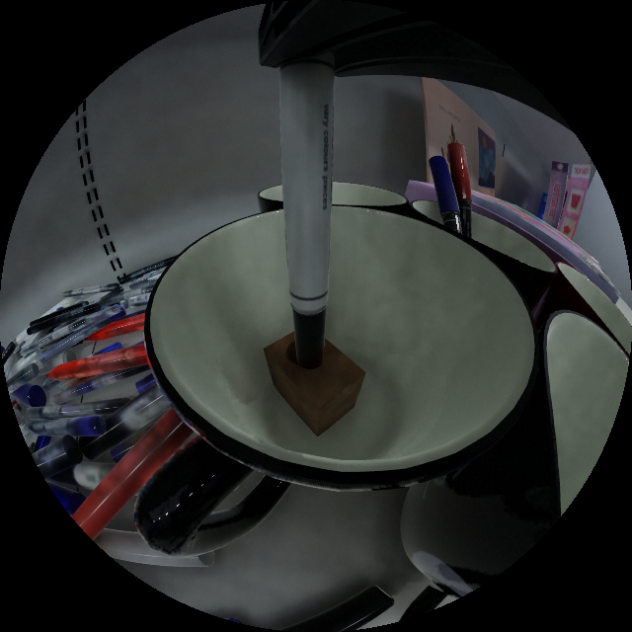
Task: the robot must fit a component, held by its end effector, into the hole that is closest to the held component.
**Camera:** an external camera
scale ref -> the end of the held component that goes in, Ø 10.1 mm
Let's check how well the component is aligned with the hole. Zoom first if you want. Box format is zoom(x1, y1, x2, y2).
zoom(230, 290, 370, 430)
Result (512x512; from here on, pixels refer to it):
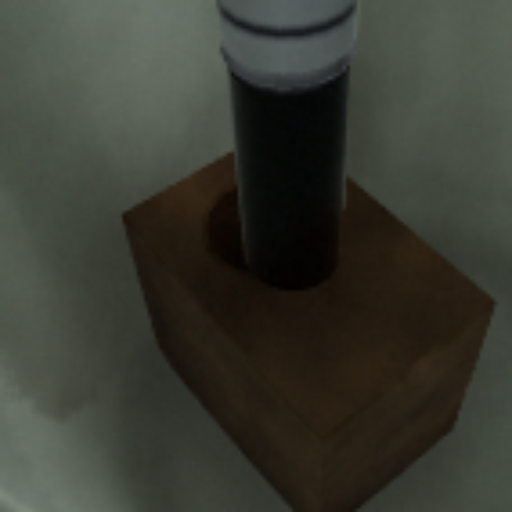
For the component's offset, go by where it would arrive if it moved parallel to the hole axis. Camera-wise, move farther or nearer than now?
Farther
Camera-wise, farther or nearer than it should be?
Nearer
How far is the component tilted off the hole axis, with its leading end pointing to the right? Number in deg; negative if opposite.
0
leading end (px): (293, 254)
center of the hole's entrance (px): (266, 225)
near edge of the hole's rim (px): (267, 274)
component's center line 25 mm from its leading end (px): (288, 69)
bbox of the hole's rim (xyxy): [206, 180, 325, 273]
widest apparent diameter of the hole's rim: 119 px
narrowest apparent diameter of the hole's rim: 93 px
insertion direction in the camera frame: [0.00, 0.75, 0.67]
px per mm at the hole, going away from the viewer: 6.9
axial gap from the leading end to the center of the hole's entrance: 2.7 mm
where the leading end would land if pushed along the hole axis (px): (293, 269)
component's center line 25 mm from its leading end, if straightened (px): (288, 68)
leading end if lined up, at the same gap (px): (265, 209)
